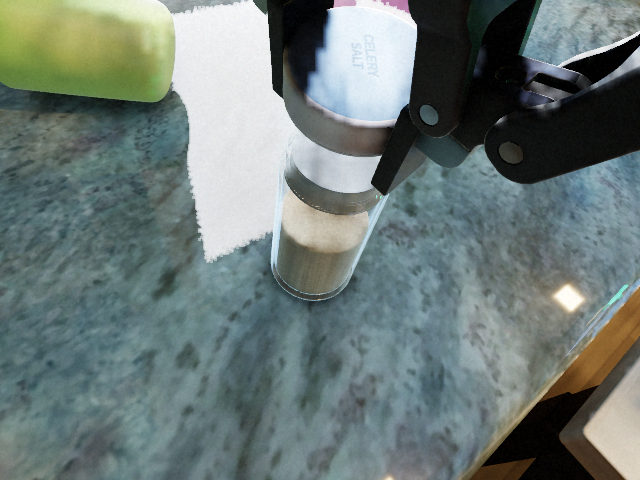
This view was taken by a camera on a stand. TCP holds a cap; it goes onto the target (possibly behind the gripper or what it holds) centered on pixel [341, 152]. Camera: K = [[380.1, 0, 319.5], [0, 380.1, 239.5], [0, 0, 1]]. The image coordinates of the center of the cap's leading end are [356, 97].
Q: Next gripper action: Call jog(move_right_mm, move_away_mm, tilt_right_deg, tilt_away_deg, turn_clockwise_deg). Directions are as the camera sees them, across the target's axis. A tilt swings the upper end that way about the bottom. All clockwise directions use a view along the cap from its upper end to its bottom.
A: jog(0.1, 0.4, 1, 12, 0)
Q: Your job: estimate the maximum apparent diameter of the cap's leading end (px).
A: 146 px
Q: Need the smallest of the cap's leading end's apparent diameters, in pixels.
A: 110 px
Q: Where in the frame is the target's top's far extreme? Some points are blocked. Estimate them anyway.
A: [350, 118]
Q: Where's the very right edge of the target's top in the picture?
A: [395, 166]
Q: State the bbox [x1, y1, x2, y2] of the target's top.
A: [287, 116, 394, 194]
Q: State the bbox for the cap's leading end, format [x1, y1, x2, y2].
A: [282, 45, 427, 158]
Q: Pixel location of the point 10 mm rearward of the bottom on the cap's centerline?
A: [362, 72]
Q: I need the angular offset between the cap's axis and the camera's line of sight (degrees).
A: 44 degrees
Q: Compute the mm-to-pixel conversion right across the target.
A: 2.7
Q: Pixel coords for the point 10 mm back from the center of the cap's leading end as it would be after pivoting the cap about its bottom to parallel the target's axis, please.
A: [363, 68]
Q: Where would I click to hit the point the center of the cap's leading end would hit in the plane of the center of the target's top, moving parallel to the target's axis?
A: [341, 153]
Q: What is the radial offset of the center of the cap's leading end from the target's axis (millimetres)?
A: 0.4 mm
